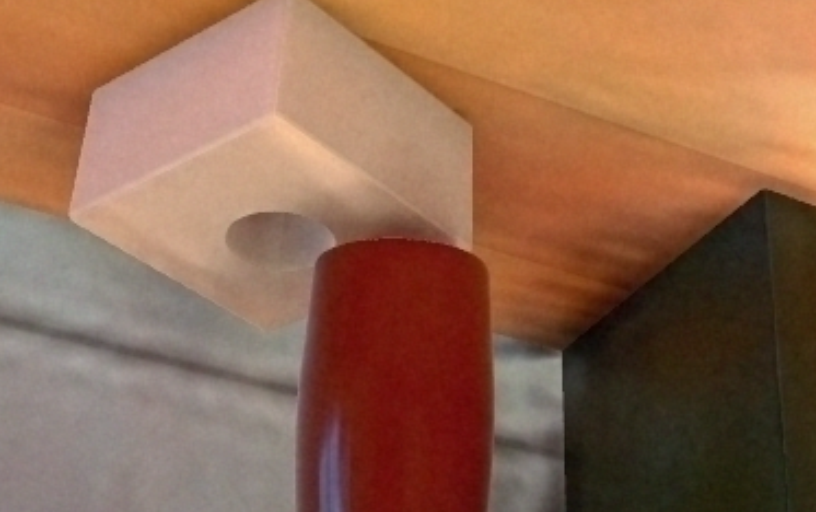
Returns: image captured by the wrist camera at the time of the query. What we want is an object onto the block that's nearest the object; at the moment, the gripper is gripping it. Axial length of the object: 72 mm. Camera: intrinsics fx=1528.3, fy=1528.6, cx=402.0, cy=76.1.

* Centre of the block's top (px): [271, 237]
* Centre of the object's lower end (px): [401, 267]
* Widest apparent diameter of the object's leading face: 178 px
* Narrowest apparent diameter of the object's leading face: 61 px
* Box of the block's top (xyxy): [62, 115, 476, 336]
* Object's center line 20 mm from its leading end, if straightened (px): [393, 460]
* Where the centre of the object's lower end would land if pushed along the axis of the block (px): [403, 222]
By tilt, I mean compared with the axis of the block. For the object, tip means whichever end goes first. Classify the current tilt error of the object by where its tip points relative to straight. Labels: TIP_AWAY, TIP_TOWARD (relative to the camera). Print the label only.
TIP_TOWARD
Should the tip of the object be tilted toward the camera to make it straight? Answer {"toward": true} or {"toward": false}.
{"toward": false}
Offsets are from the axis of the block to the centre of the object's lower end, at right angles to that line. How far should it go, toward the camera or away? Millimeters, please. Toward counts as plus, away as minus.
-4.6 mm
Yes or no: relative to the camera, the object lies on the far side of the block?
No
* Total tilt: 10.9°
